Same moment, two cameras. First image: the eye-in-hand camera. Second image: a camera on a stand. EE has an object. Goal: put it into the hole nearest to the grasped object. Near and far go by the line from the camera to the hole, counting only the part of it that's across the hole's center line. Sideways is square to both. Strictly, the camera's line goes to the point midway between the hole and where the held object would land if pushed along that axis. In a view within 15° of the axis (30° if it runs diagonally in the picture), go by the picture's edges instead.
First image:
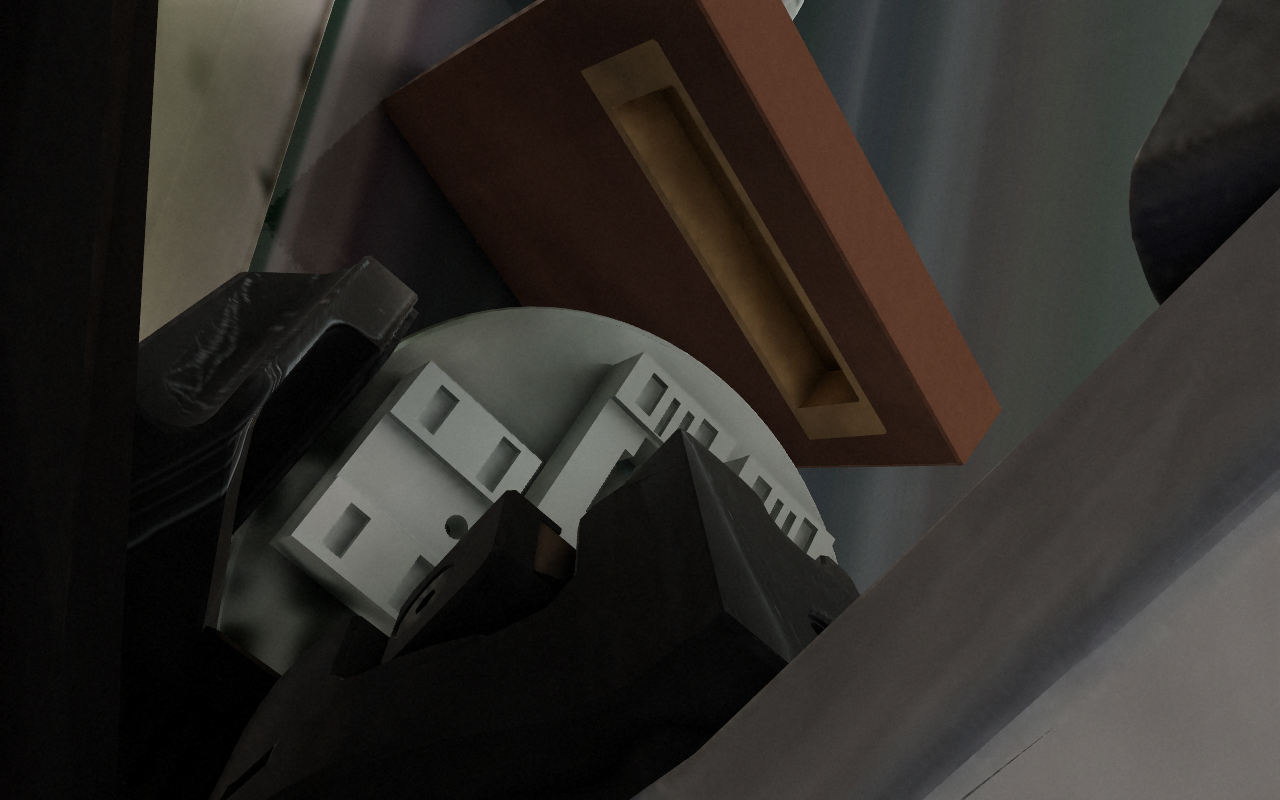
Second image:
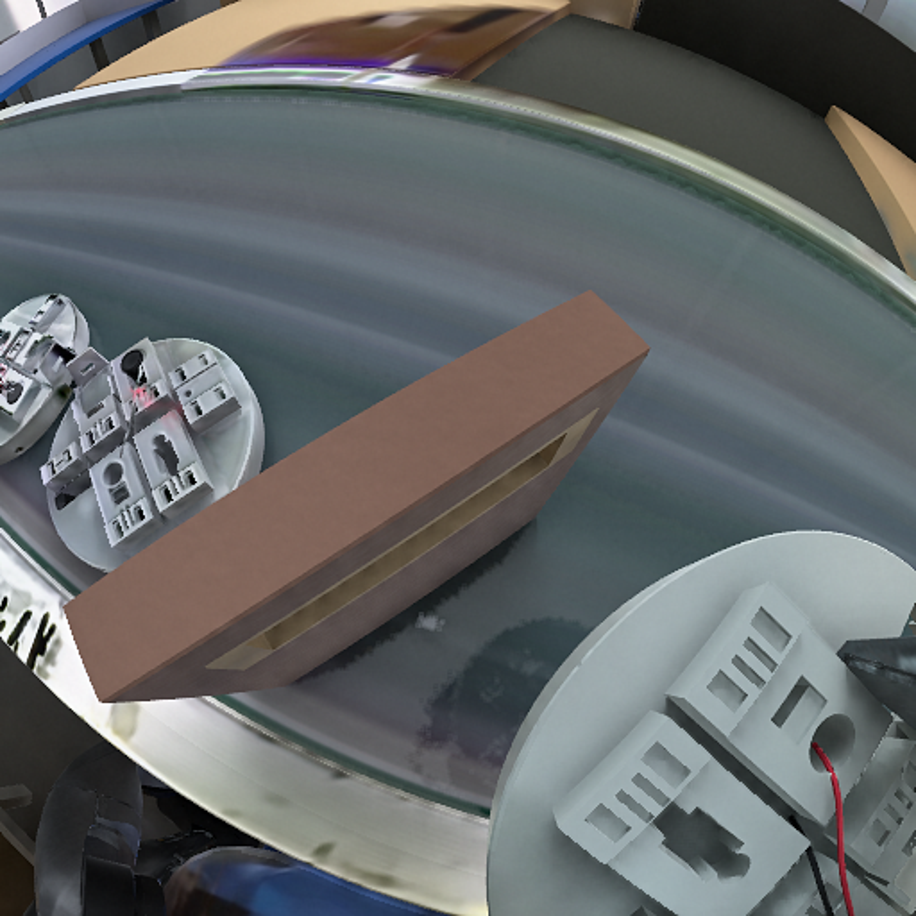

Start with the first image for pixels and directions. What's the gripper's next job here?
Swing the object's rear end 8.8° left, pivoting on its leading end. Twist it 8.3° clockwise, as seen from its rear end. Shift the object 15.1 mm left and 7.1 mm away from the camera. Then slide it straight in.
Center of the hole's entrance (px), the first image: (739, 259)
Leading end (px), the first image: (719, 404)
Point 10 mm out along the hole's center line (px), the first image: (710, 290)
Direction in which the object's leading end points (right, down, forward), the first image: [0.46, -0.72, 0.52]
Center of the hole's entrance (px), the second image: (417, 546)
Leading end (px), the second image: (586, 643)
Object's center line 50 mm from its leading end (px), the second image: (773, 811)
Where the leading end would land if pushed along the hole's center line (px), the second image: (468, 492)
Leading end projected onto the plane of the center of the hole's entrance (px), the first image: (815, 296)
